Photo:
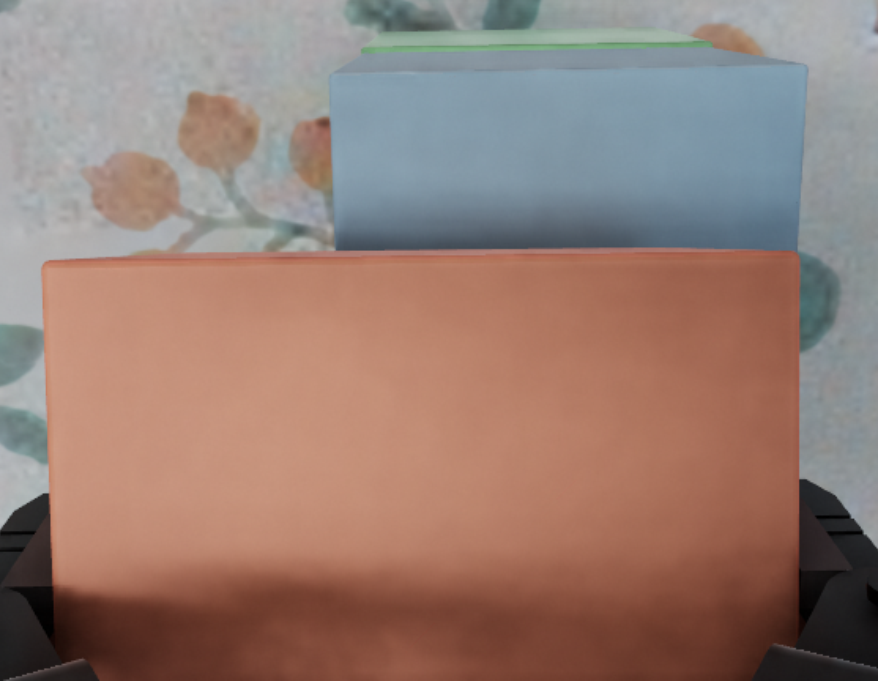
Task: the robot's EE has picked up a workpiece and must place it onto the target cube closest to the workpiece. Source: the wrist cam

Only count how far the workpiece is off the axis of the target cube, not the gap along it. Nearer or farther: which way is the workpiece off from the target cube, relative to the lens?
Farther
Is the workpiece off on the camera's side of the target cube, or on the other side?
the other side
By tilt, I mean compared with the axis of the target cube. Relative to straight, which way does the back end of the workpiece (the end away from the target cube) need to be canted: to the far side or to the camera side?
Far side
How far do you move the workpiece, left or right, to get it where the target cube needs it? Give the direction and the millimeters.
23.7 mm right
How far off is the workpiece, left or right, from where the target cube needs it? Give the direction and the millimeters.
23.7 mm left
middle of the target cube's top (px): x=565, y=305
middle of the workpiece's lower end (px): x=427, y=486
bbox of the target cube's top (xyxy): [323, 61, 812, 525]
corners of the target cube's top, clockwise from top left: x=323, y=69, x=812, y=61, x=785, y=519, x=342, y=525
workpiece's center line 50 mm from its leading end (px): x=430, y=571
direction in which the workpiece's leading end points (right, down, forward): [-0.03, -0.07, 1.00]
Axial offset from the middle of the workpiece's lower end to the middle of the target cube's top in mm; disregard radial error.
Hard to tell when looking along the axis: about 7 to 27 mm. A look from the side would settle it.
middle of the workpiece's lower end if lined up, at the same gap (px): x=572, y=323
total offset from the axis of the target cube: 32.7 mm
